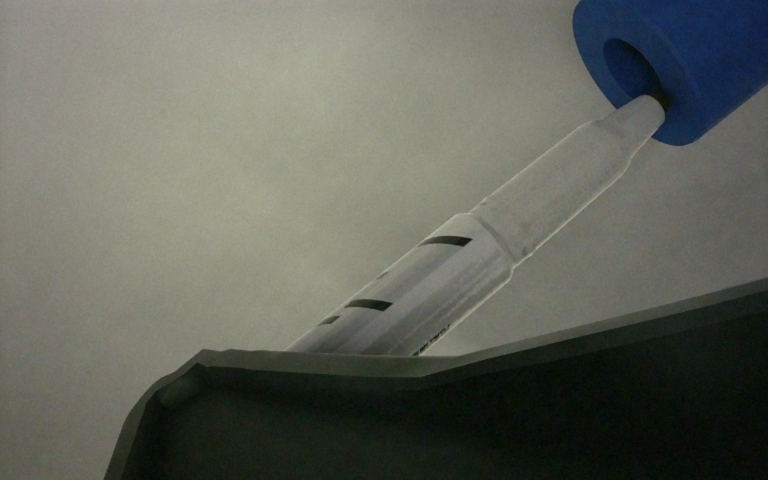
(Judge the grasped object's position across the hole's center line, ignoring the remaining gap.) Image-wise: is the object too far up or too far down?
Too far down

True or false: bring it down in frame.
False

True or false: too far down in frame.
True

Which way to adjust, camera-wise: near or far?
Far.

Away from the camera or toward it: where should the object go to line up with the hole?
Away from it

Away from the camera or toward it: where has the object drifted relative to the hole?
Toward it

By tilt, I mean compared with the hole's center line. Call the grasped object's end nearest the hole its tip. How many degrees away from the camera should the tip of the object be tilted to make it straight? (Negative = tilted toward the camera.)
-8°

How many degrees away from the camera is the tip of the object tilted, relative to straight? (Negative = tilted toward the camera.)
8°
